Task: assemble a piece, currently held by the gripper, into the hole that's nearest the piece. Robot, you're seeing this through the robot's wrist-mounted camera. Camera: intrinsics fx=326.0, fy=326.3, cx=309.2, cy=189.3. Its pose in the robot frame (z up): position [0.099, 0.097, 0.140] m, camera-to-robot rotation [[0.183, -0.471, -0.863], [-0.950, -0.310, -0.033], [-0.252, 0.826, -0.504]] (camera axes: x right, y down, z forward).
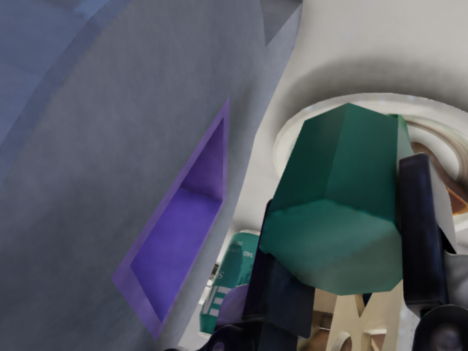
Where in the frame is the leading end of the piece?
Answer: [283, 178]

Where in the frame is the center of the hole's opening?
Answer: [191, 223]

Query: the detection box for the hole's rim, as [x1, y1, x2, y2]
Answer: [129, 116, 223, 323]

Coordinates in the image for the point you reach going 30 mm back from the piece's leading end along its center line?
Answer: [380, 210]

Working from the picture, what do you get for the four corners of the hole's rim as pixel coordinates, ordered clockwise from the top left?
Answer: [223, 116], [222, 201], [161, 323], [129, 265]

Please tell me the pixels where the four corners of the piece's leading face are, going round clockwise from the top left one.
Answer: [305, 116], [294, 158], [257, 251], [267, 209]

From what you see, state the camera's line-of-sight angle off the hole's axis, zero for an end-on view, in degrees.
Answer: 75 degrees

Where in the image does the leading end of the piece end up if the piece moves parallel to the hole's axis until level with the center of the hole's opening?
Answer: [224, 159]

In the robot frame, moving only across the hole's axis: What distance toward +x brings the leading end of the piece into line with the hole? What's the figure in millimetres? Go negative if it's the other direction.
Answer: 1.3

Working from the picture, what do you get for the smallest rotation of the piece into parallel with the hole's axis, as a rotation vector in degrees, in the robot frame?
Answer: [0, 0, 0]

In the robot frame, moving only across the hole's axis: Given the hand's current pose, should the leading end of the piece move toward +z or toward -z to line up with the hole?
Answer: +z

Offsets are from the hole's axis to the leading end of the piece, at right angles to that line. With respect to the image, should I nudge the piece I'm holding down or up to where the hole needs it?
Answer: down

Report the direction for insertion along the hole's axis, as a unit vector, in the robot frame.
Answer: [0.00, 1.00, 0.00]

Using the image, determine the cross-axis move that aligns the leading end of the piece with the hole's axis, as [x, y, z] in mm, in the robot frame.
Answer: [1.3, 0.0, 21.6]

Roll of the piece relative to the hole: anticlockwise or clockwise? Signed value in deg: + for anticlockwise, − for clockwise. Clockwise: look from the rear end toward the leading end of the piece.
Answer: -6

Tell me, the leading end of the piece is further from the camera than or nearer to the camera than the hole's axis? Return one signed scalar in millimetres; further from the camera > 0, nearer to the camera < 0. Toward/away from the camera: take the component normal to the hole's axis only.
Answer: 10.3
